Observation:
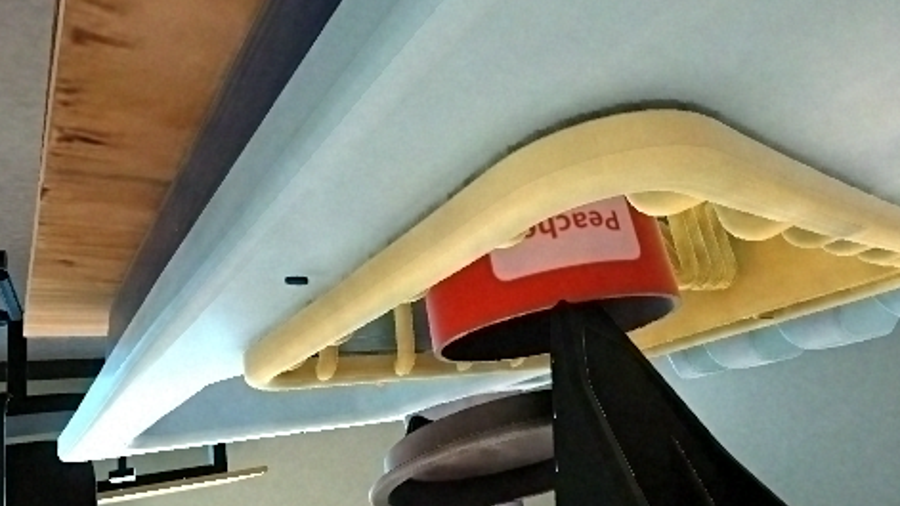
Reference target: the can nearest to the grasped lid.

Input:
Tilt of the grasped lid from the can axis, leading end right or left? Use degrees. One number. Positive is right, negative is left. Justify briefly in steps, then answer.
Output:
Leading end at (506, 438)
10 mm back along its center line: (517, 481)
If it were straight, that would be at (514, 482)
The difference has a component of 3.3 px right
At about 4.38 px/mm, that's 3.3 / 4.38 = 0.8 mm
Its back end leans asin(0.8 / 10) = 5° that way, so its leading end points left
Answer: -5
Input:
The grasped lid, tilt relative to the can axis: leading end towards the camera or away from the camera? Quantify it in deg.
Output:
14° away
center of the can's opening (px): (554, 332)
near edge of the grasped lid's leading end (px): (486, 401)
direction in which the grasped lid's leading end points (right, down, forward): [-0.21, -0.85, 0.49]
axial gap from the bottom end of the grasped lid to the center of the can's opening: 23.6 mm
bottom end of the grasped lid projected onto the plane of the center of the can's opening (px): (486, 341)
